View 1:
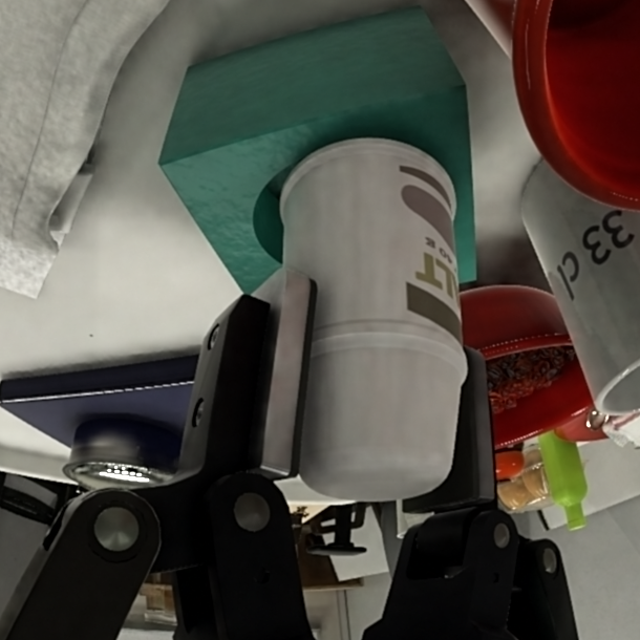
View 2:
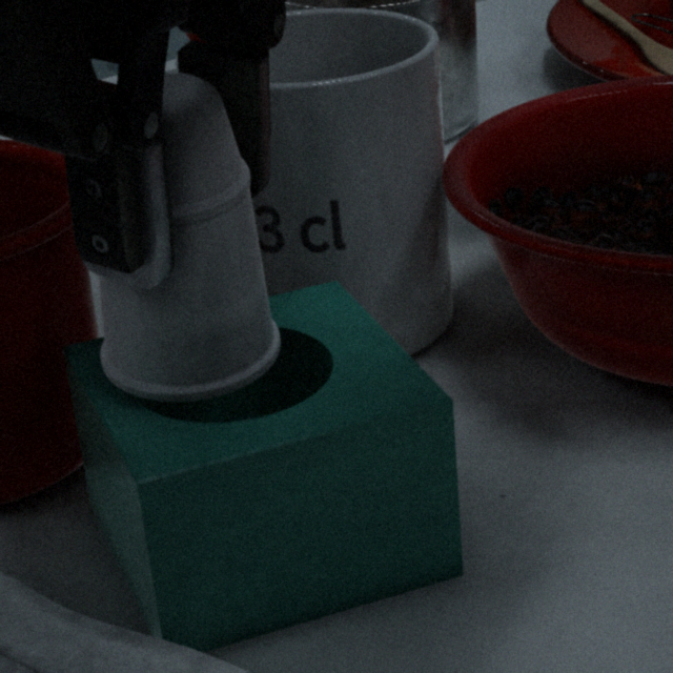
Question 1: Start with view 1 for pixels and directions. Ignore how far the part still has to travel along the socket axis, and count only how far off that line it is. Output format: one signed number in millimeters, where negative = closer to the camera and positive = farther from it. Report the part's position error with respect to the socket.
-8.8

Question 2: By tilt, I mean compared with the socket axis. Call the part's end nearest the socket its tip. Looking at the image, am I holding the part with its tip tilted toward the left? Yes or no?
No

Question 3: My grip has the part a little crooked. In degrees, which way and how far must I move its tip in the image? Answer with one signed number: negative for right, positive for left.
5.8°

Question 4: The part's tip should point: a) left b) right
a

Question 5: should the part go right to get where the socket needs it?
no
